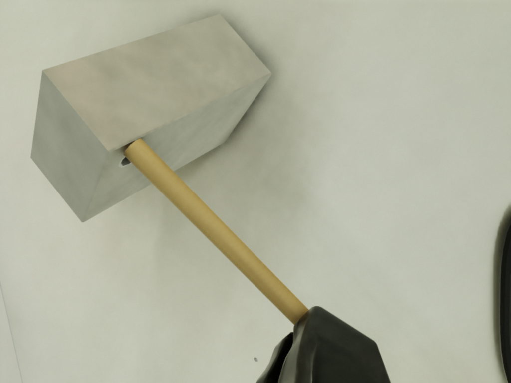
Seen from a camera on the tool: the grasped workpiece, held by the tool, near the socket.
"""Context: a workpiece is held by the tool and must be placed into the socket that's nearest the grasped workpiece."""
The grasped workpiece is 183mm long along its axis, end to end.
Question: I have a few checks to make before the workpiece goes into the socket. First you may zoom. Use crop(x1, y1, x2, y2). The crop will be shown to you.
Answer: crop(50, 110, 200, 260)
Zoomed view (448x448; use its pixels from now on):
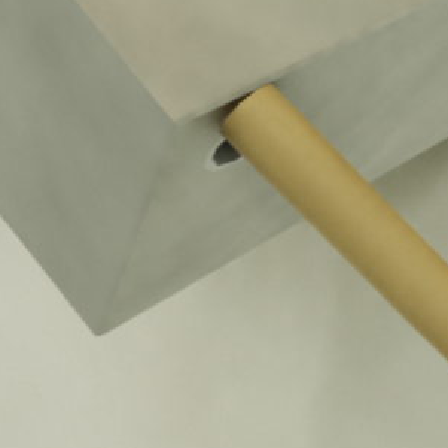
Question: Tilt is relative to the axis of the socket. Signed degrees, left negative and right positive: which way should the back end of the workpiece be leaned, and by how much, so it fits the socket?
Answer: -5°
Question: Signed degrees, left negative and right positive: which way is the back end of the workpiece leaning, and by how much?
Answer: +5°
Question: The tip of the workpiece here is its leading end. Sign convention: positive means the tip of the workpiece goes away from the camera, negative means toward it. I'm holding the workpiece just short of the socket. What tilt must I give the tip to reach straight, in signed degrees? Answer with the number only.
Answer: 4
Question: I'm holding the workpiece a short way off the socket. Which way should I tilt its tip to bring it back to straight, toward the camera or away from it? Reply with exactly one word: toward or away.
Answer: away
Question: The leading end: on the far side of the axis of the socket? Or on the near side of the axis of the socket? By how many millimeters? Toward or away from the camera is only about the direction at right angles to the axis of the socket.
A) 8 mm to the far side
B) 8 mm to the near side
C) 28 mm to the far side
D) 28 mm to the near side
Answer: B
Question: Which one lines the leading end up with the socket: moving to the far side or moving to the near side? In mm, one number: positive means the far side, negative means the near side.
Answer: 8
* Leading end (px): (247, 109)
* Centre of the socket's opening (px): (245, 139)
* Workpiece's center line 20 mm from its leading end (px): (400, 264)
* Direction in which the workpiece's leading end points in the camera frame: [-0.70, -0.71, 0.01]
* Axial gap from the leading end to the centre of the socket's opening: 1 mm
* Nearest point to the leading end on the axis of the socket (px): (248, 143)
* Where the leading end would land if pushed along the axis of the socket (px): (243, 105)
